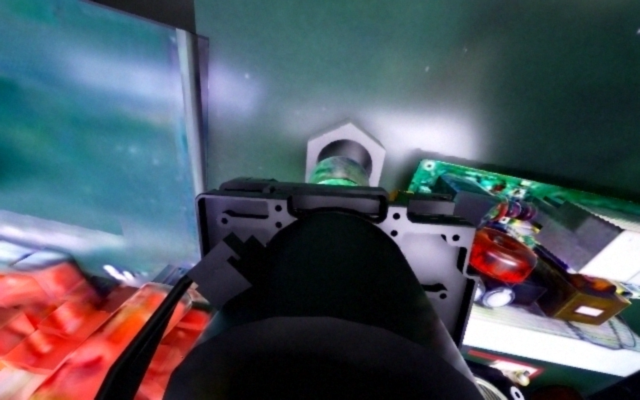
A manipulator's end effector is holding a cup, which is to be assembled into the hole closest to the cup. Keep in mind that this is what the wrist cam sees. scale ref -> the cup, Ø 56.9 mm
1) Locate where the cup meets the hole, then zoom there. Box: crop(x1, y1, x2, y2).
crop(310, 100, 440, 230)
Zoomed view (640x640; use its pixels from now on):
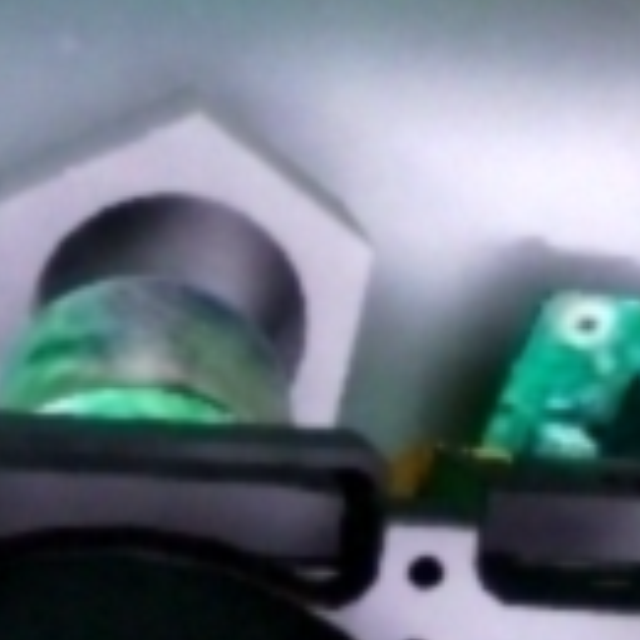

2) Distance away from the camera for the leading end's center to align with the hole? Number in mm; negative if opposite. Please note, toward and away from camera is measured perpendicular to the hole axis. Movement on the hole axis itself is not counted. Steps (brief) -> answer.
Leading end at [140, 417], hole at [165, 334]
Gap along the axis ≈ 25.2 mm
Pushed straight in, it lands at [141, 370]
Its miss has a component of 34.7 px away from the camera
Scale that way ≈ 4.43 px/mm
Offset = 34.7 / 4.43 = 7.8 mm
Answer: -7.8

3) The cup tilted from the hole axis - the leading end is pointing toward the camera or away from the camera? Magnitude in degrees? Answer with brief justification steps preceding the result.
If it were straight, the cup would be seen about 24° from end-on
It's seen about 25° from end-on
Its back end leans 25 - 24 = 1° away from the camera, so its leading end points toward the camera
Answer: toward, 1°

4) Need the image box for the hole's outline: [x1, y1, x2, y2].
[26, 192, 307, 460]

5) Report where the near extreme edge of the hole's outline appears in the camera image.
[165, 192]

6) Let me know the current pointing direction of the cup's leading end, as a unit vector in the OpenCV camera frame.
[0.11, -0.48, 0.87]
